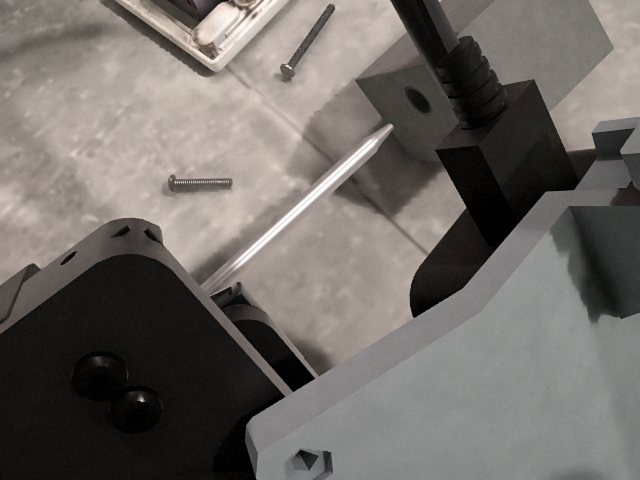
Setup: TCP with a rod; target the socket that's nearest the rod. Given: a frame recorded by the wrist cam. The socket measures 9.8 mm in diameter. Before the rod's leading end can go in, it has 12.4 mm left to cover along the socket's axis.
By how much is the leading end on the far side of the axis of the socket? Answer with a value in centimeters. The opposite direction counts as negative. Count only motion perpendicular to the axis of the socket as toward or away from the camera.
-0.01
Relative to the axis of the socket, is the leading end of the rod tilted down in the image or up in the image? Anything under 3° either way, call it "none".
none
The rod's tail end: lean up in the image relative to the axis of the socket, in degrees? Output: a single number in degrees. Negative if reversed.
1
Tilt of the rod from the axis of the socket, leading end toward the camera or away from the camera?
Away
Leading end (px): [390, 126]
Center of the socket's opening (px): [418, 101]
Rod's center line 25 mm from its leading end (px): [335, 176]
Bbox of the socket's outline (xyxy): [407, 88, 430, 113]
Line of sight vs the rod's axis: 62°
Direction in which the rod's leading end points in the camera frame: [0.70, -0.66, 0.27]
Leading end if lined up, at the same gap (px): [391, 126]
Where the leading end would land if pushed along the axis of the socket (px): [418, 100]
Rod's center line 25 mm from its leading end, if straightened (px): [334, 179]
